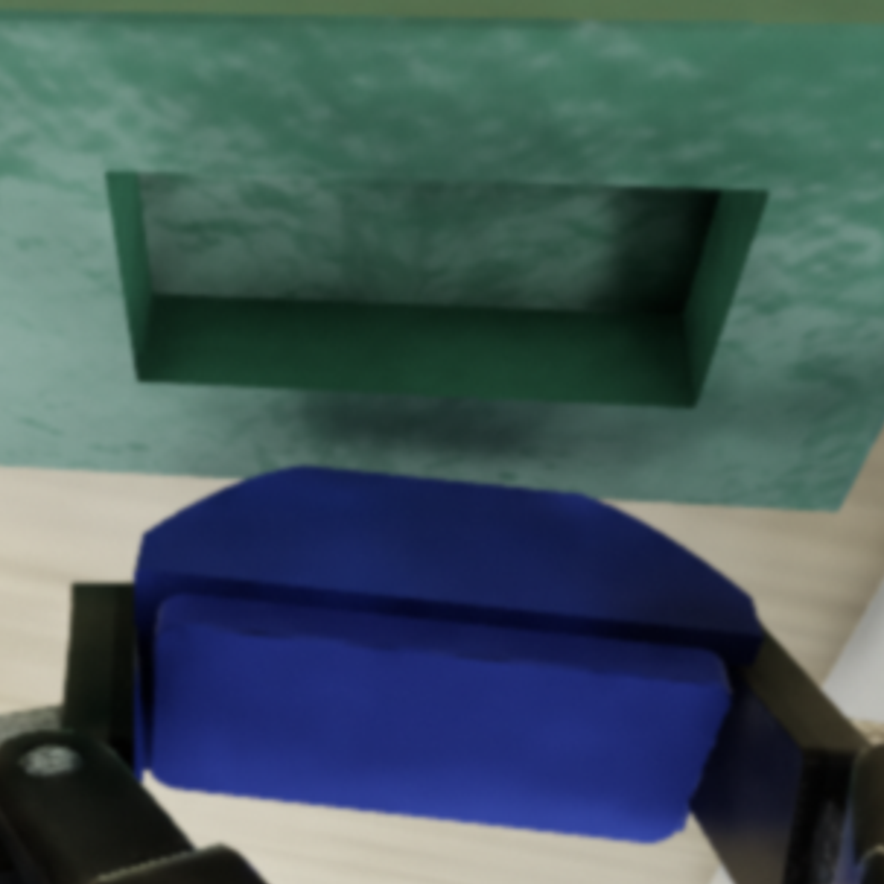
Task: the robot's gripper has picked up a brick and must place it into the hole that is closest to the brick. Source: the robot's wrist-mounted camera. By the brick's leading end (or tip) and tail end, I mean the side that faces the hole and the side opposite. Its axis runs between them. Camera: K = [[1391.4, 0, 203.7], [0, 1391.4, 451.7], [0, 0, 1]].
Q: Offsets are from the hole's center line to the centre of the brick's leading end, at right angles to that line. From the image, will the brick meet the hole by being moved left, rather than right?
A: Yes

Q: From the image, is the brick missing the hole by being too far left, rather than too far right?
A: No

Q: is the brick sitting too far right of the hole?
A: yes

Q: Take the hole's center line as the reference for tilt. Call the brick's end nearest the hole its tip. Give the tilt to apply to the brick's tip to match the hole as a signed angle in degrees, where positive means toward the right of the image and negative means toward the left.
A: +2°

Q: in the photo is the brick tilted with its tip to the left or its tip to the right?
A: left

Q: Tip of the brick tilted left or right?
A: Left

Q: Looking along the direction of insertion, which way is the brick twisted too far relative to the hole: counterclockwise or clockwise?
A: clockwise

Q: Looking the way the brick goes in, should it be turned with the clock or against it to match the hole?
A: Against it

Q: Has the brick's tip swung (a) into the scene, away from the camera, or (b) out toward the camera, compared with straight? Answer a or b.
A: a

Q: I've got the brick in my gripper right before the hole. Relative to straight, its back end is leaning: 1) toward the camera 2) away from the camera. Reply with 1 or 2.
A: 1

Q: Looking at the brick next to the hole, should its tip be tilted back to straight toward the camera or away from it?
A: Its tip should be tilted back toward the camera.

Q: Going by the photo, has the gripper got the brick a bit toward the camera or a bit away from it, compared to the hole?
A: A bit away from the camera, 33.6 mm.
